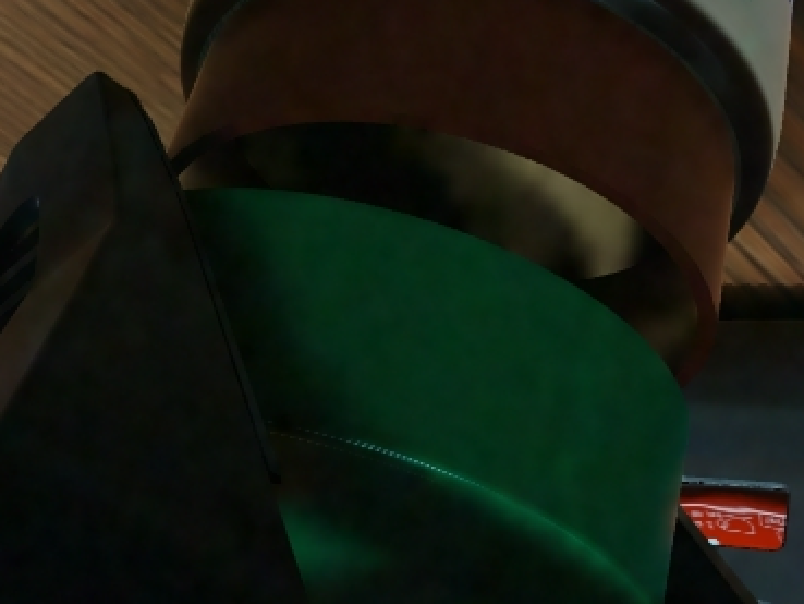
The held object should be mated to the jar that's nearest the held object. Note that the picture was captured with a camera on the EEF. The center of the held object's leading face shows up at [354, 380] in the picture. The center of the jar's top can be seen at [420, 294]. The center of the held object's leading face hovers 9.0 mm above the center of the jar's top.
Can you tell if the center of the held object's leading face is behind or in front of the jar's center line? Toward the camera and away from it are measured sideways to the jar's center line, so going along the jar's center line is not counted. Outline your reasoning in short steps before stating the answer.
Leading end at [354, 380], jar at [420, 294]
Gap along the axis ≈ 9.0 mm
Pushed straight on, it lands at [375, 306]
Its miss has a component of 24.3 px away from the viewer
Scale that way ≈ 4.65 px/mm
Offset = 24.3 / 4.65 = 5.2 mm
So: Behind
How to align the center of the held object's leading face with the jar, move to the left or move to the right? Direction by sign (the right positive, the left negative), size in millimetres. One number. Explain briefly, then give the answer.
Leading end at [354, 380], jar at [420, 294]
Gap along the axis ≈ 9.0 mm
Pushed straight on, it lands at [375, 306]
Its miss has a component of 40.5 px to the left
Scale that way ≈ 9.54 px/mm
Offset = 40.5 / 9.54 = 4.2 mm
So: 4.2
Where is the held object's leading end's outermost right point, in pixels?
[673, 467]
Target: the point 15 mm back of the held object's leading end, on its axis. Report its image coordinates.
[317, 516]
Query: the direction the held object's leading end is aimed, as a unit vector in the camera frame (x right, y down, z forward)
[0.25, -0.82, 0.51]
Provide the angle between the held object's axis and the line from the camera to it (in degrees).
65
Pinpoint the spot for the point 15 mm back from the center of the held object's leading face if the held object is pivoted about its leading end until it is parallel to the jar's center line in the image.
[316, 515]
